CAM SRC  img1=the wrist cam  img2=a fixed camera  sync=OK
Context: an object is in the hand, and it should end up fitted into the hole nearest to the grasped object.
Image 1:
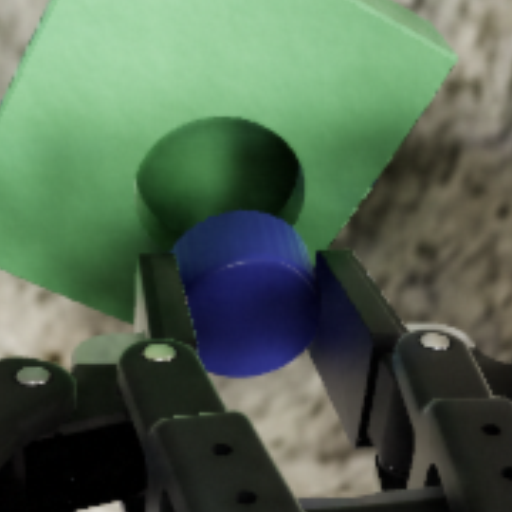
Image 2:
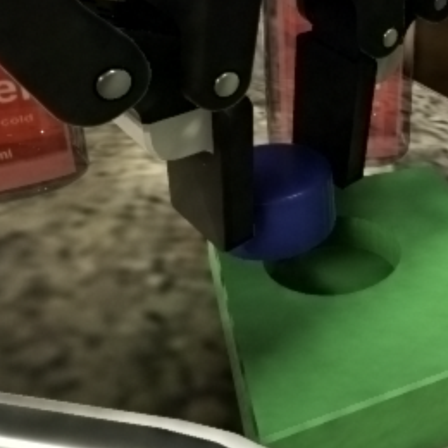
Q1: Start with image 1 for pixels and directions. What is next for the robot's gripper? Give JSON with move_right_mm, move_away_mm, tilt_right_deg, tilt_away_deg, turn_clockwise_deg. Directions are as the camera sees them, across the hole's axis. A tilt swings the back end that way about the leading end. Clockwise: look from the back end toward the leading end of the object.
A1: {"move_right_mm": -1.8, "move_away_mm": -17.7, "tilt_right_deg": -4, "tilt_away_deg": 1, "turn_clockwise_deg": 0}
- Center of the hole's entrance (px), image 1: (219,194)
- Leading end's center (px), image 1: (237,274)
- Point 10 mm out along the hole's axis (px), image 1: (222,221)
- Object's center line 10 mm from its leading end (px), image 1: (244,302)
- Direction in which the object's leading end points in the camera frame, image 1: [0.01, -0.43, 0.90]
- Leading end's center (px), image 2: (275,222)
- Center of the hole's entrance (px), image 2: (333,251)
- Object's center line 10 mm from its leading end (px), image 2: (272,190)
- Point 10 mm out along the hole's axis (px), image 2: (333,217)
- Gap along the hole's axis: 3.4 mm
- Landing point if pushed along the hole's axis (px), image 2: (276,233)
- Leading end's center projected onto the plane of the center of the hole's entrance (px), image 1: (236,265)
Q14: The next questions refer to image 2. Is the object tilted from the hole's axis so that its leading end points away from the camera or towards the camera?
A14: Away
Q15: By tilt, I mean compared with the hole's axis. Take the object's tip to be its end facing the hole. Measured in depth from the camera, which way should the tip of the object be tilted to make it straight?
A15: Toward the camera
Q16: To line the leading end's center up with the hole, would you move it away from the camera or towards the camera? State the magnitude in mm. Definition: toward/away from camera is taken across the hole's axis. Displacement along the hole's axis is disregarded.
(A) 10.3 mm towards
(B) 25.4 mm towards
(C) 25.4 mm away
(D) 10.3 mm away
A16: A
